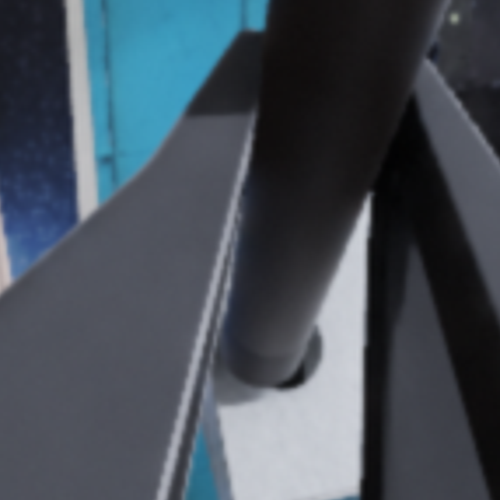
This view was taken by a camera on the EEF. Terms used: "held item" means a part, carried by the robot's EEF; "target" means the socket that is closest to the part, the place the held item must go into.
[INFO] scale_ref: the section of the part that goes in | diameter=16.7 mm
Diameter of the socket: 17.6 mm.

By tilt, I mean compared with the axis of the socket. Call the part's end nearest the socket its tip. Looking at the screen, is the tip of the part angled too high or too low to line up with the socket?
Too low
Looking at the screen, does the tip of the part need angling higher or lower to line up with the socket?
Higher
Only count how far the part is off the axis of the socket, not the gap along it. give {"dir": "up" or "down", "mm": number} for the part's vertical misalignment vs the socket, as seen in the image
{"dir": "down", "mm": 1.2}
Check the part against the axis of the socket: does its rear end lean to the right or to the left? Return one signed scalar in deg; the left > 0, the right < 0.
-1
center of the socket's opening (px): (281, 345)
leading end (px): (261, 348)
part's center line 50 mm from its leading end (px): (291, 234)
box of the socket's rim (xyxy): [239, 303, 322, 389]
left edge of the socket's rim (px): (238, 344)
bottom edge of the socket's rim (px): (281, 390)
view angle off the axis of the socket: 14 degrees
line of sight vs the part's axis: 20 degrees
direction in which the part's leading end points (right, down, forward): [-0.09, 0.60, 0.79]
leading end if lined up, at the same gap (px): (282, 342)
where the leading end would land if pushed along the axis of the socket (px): (260, 351)
